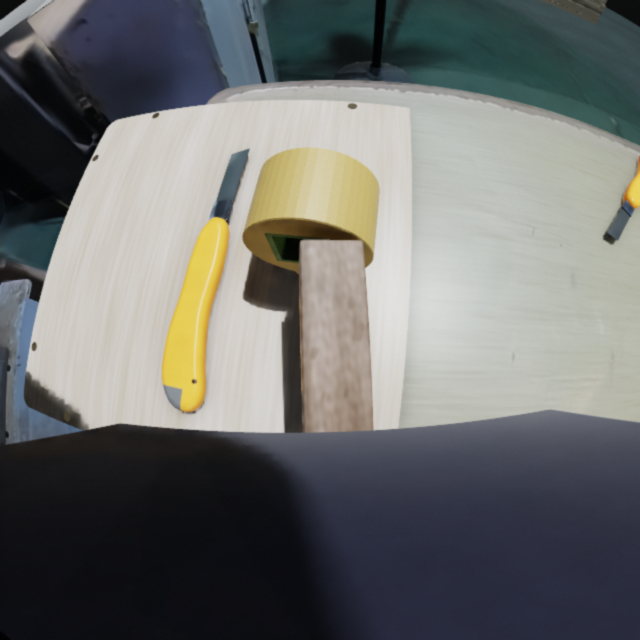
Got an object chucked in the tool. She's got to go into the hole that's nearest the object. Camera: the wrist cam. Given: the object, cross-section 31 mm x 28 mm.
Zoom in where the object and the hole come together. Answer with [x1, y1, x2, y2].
[190, 170, 500, 480]
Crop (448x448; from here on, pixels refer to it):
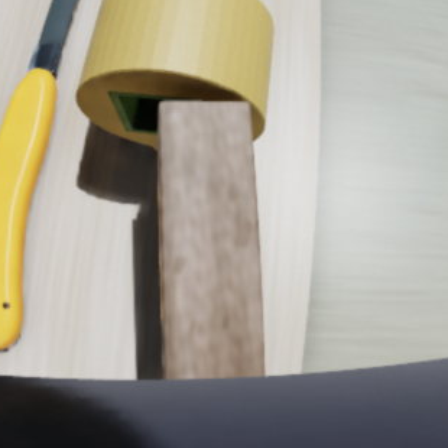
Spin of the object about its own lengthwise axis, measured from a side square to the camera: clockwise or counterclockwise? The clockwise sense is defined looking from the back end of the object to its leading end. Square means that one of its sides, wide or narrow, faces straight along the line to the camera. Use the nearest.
clockwise
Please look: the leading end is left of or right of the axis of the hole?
right
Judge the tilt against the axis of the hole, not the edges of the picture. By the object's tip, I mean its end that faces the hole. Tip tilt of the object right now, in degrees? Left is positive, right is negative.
+10°
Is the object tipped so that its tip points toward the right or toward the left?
Its tip points toward the left.
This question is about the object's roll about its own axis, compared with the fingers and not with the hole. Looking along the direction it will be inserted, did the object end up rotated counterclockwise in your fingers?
No
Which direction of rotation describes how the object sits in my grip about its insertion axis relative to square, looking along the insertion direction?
Clockwise
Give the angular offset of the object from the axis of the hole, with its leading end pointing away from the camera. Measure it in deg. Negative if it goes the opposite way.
0
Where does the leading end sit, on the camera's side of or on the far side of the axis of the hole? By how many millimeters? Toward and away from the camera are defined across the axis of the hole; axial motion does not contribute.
20 mm to the camera's side
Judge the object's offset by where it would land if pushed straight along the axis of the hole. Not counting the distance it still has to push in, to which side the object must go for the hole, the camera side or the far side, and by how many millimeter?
To the far side, 20 mm.
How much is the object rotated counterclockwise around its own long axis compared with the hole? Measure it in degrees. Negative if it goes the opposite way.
-8
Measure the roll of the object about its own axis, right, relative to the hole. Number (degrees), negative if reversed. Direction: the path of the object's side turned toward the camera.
8
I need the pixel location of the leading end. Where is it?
(200, 116)
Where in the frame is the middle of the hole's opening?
(169, 118)
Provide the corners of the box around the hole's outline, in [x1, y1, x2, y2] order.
[117, 95, 214, 138]
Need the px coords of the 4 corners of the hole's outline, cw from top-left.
(117, 95), (213, 105), (214, 138), (132, 129)
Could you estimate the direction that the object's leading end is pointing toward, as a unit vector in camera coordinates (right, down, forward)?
[-0.03, -0.98, 0.19]
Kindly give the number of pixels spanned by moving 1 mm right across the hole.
2.5
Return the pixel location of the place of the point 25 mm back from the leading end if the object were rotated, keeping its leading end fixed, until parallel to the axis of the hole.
(190, 182)
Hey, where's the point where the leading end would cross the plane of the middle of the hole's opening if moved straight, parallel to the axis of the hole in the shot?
(202, 102)
